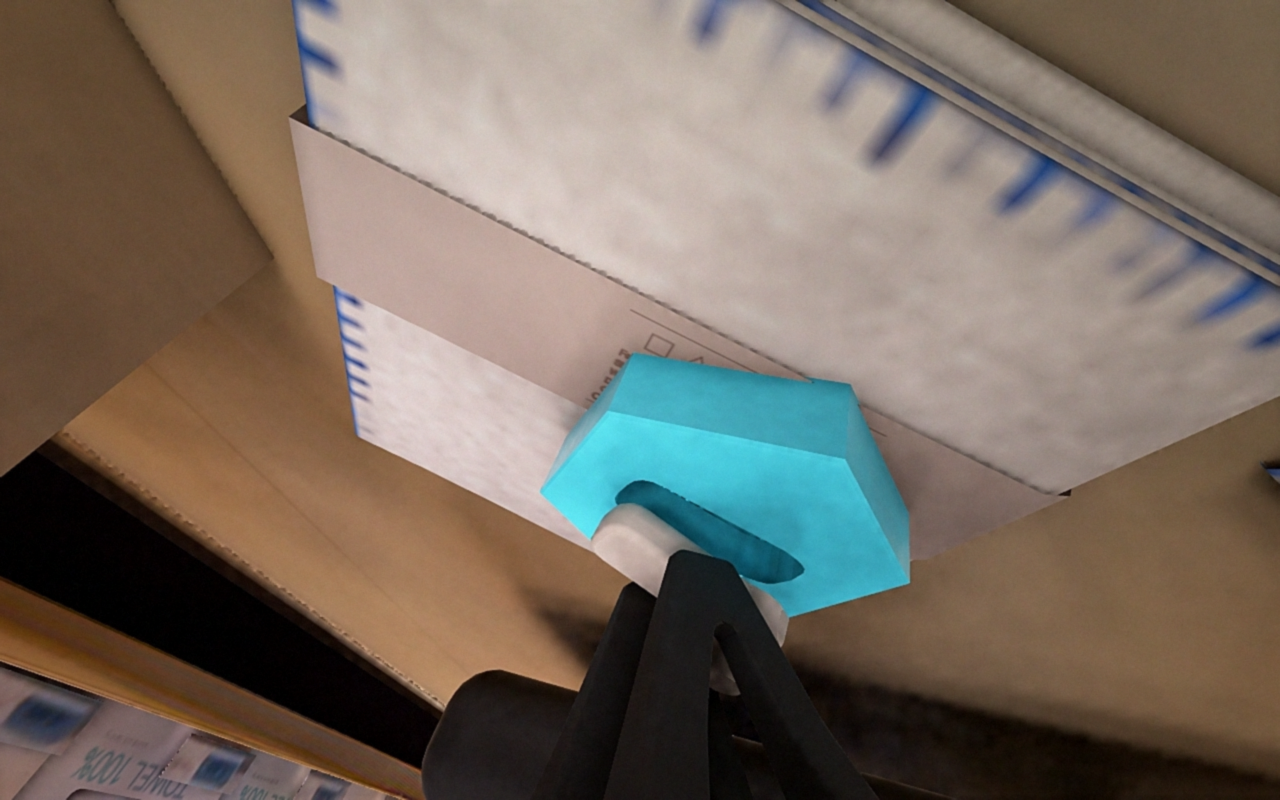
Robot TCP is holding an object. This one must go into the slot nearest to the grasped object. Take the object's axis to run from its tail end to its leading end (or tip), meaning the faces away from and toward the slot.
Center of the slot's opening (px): [709, 536]
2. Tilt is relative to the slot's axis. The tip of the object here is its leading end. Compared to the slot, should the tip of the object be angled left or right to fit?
Left.
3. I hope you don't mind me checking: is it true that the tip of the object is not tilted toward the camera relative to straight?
Yes
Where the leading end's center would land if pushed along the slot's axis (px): [704, 532]
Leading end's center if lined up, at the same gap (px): [701, 569]
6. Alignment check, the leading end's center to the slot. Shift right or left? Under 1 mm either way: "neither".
Right
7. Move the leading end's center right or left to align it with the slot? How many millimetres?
Right, 1.4 mm
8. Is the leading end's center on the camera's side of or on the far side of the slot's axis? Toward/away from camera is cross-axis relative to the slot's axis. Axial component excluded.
Camera's side
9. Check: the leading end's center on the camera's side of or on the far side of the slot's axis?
Camera's side
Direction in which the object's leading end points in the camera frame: [0.39, -0.63, 0.68]
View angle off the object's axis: 60 deg
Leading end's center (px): [696, 566]
